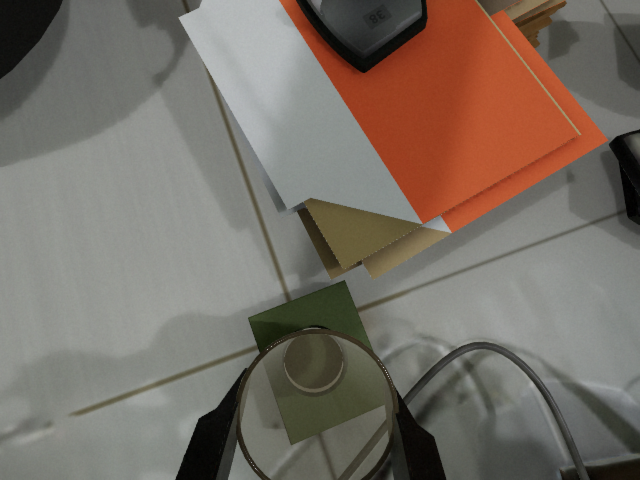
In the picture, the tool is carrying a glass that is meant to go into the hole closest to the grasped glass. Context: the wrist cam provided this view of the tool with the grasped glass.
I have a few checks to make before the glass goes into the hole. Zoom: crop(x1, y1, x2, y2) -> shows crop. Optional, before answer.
crop(230, 280, 410, 460)
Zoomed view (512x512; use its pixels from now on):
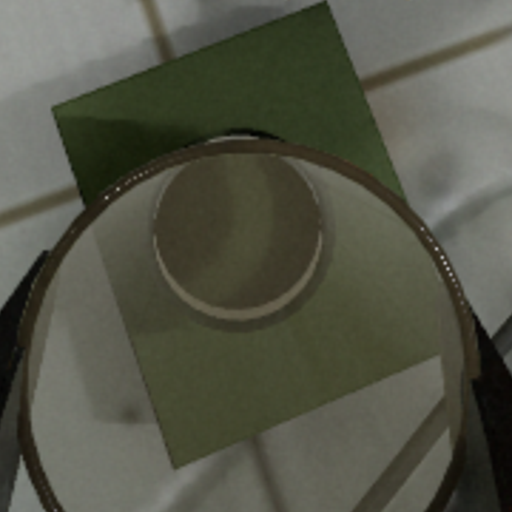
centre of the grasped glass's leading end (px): (237,223)
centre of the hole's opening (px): (238,228)
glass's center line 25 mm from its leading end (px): (239,251)
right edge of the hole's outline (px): (336,227)
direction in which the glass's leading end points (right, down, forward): [-0.03, 0.10, 0.99]
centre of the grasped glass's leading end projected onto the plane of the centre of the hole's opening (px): (237,218)
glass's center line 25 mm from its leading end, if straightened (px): (239,237)

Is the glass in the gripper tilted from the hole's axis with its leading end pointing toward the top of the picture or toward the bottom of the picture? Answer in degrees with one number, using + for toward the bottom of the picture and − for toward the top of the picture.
-6

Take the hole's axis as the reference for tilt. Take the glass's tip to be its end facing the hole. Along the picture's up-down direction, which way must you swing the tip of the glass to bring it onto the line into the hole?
Downward

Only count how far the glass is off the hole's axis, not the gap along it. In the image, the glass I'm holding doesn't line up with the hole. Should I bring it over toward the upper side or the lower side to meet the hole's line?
lower

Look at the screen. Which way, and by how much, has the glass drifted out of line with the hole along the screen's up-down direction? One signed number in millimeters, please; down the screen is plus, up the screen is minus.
-2.2 mm
